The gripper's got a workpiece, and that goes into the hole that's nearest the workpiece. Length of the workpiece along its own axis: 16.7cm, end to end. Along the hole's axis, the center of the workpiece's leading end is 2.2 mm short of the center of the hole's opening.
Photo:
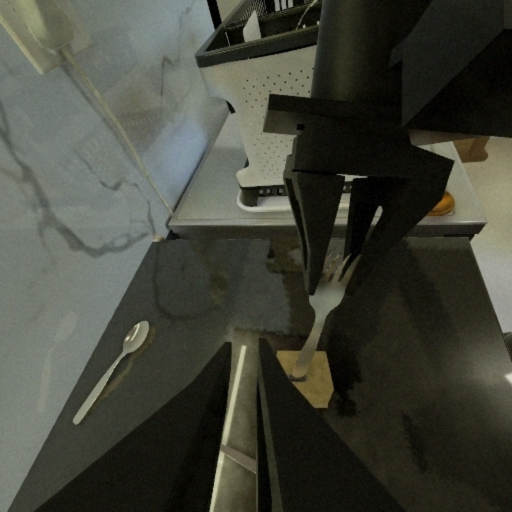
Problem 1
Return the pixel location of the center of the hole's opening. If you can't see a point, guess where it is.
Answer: x=297, y=377

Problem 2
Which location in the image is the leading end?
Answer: x=297, y=377

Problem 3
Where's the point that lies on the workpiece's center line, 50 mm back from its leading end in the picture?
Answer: x=306, y=354

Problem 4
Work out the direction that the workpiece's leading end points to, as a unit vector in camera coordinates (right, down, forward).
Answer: [-0.05, 0.72, 0.69]

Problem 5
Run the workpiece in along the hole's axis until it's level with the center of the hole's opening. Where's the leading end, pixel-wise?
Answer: x=297, y=378

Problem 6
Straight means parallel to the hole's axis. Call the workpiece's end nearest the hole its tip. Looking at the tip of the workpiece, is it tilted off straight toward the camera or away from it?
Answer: Away

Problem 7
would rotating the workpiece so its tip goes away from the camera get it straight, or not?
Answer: no

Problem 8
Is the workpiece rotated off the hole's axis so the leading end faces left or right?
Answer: Left
